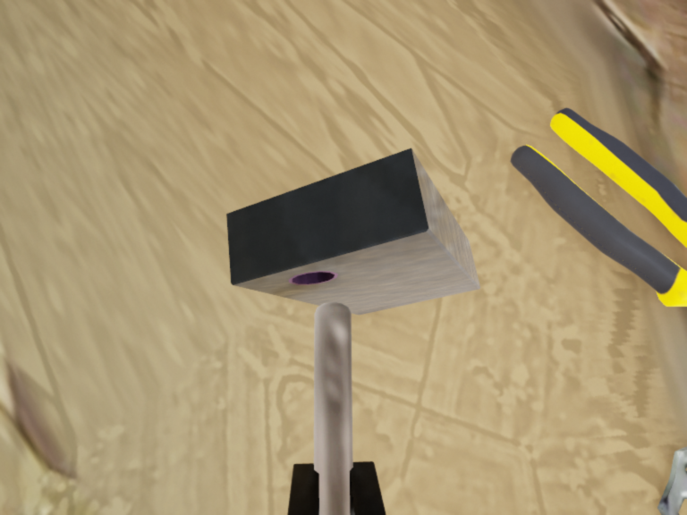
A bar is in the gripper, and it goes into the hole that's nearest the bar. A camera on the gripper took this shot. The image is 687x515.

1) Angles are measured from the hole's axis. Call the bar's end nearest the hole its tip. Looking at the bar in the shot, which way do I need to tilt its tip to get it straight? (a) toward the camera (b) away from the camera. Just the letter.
b
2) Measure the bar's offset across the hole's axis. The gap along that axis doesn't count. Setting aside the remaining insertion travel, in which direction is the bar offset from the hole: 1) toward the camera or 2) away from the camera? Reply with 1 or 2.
2
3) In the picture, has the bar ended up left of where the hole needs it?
No
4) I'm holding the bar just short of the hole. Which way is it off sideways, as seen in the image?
Right.
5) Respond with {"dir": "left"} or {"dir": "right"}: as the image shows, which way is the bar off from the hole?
{"dir": "right"}
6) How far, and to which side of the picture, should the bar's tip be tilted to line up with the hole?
7° to the left
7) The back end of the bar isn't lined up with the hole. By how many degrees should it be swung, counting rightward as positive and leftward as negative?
+7°
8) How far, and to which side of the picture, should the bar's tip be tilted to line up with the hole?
7° to the left
